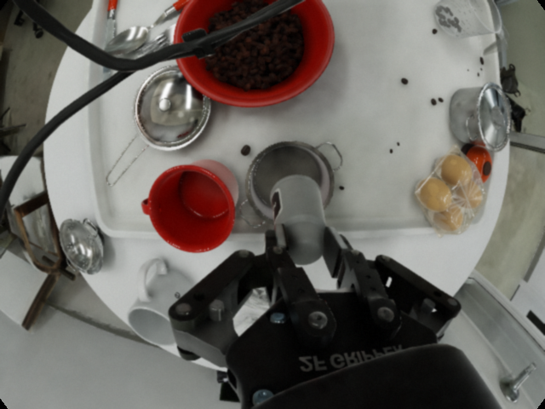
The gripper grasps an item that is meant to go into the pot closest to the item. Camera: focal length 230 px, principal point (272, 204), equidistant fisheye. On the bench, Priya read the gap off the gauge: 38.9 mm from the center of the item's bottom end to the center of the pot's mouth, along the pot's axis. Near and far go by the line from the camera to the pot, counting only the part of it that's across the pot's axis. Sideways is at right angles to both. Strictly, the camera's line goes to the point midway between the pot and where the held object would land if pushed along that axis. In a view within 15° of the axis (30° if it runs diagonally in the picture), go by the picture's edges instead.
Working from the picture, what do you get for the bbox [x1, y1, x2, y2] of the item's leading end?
[270, 174, 320, 215]
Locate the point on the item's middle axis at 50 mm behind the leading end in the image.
(301, 234)
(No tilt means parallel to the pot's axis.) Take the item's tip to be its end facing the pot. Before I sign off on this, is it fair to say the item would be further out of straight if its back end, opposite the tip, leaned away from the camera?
Yes
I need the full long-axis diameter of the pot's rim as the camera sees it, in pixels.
82 px
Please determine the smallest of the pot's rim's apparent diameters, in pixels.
79 px
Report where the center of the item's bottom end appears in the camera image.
(295, 196)
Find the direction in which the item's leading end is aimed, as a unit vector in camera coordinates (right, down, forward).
[-0.01, -0.61, 0.80]
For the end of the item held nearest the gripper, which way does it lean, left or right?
left
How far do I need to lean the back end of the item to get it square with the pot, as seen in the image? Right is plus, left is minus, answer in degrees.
9°
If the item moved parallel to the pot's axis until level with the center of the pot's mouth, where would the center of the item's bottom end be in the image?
(290, 186)
